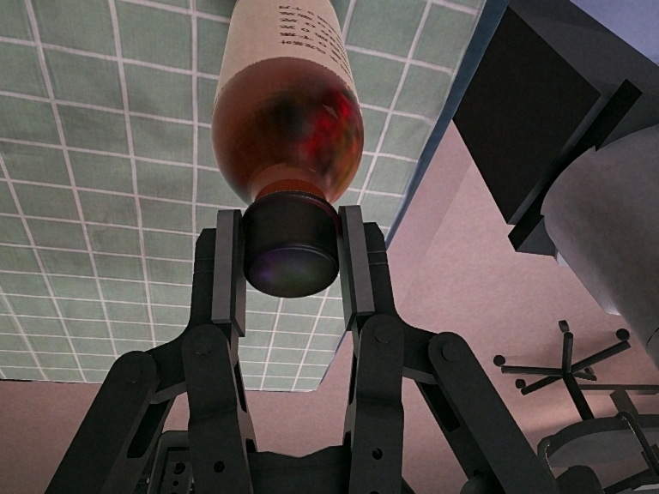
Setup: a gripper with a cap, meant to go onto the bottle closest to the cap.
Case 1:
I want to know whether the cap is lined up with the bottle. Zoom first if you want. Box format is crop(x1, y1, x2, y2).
crop(180, 150, 360, 330)
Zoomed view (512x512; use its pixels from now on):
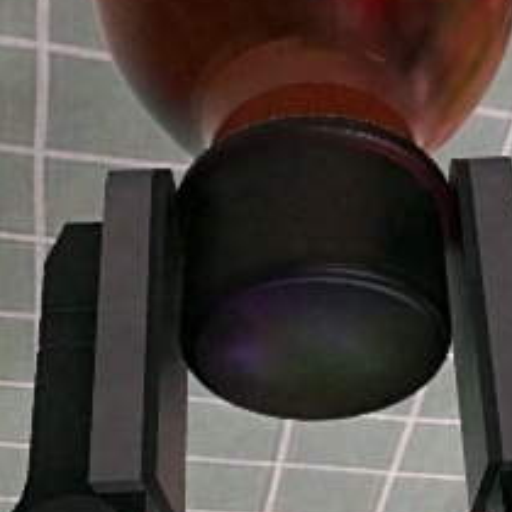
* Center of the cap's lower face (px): (315,213)
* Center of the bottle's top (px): (314,165)
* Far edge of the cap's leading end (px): (318,298)
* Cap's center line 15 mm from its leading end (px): (316,312)
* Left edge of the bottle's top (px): (207,167)
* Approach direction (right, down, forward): [-0.08, -0.73, 0.68]
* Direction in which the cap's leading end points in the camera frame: [-0.06, -0.78, 0.62]
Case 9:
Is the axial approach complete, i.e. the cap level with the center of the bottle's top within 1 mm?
No
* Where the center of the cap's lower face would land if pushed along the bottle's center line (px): (314,168)
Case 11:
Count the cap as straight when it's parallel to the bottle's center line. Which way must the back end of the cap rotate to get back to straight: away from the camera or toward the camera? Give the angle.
Toward the camera, 4.4°
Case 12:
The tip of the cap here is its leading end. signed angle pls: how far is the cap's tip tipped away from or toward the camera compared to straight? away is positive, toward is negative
-4.4°
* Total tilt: 4.5°
